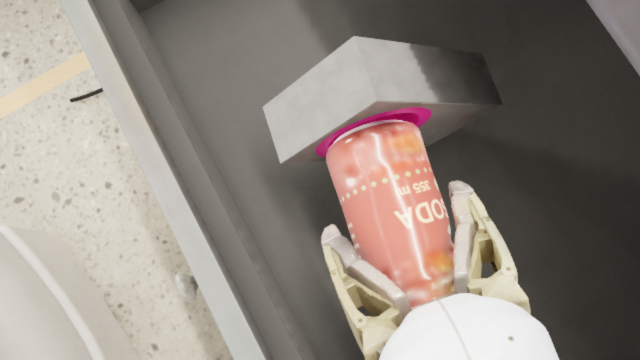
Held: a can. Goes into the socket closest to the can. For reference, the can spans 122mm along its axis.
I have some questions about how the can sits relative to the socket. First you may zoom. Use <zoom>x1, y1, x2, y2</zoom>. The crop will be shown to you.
<zoom>210, 60, 510, 360</zoom>
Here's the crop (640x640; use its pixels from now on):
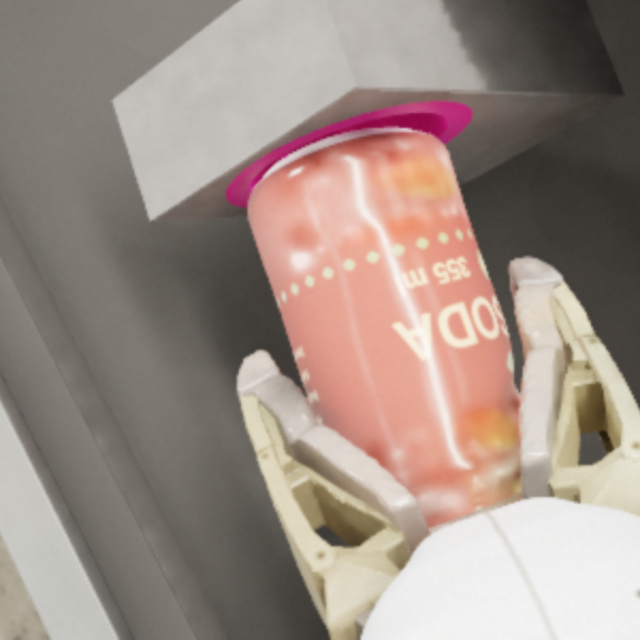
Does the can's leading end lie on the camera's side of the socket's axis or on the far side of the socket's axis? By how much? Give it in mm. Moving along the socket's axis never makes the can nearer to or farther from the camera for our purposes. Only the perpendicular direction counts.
Hard to tell from this view: probably between 10.0 mm to the camera's side and 2.0 mm to the far side. A closer look or another angle would help.
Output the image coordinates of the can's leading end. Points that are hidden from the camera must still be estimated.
[338, 156]
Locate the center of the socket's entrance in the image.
[349, 157]
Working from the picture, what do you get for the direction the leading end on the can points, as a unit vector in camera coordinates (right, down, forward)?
[-0.30, -0.93, 0.22]
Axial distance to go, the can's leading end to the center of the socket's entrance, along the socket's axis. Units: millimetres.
0.1 mm
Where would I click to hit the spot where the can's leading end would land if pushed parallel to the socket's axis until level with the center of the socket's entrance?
[337, 155]
